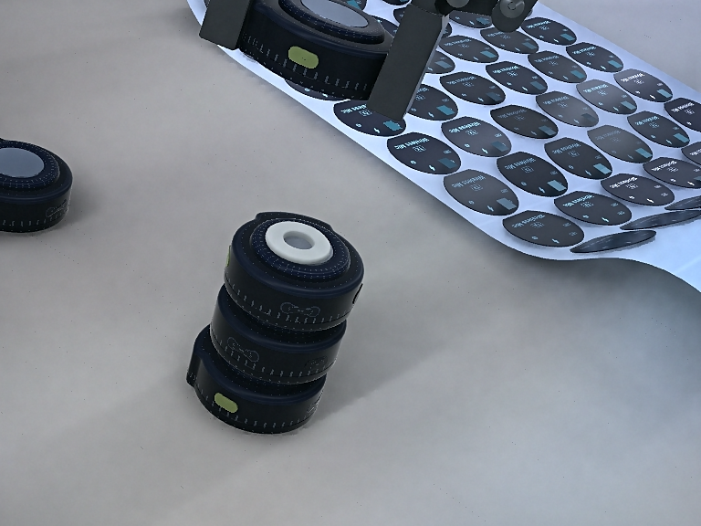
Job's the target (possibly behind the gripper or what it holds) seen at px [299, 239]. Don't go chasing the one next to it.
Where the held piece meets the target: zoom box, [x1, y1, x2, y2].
[100, 0, 530, 430]
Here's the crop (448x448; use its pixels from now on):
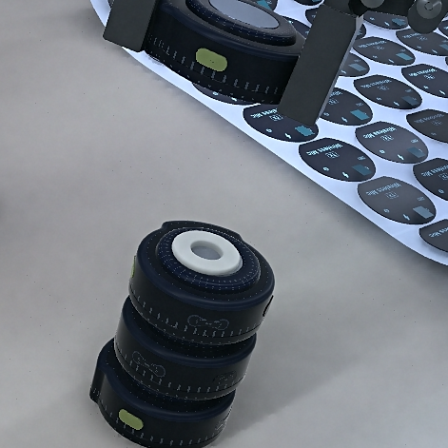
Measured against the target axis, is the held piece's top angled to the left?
No
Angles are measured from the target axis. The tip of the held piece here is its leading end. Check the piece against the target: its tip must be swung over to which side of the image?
Right
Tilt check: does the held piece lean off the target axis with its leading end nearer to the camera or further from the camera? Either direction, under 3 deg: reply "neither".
Nearer
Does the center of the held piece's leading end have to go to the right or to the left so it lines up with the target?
Right
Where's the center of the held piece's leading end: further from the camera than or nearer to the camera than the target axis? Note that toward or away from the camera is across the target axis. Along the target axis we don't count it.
Further
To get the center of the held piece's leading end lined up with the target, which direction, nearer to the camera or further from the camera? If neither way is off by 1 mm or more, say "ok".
Nearer
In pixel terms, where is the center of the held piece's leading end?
[218, 69]
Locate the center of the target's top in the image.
[206, 249]
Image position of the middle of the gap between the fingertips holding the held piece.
[220, 61]
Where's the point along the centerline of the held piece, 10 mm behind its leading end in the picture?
[235, 20]
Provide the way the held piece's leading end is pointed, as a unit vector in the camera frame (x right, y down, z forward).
[-0.34, 0.84, 0.42]
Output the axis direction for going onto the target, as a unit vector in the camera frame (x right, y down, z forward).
[-0.26, 0.80, 0.54]
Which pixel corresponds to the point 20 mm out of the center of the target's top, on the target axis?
[231, 166]
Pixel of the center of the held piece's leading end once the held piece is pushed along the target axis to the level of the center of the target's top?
[175, 226]
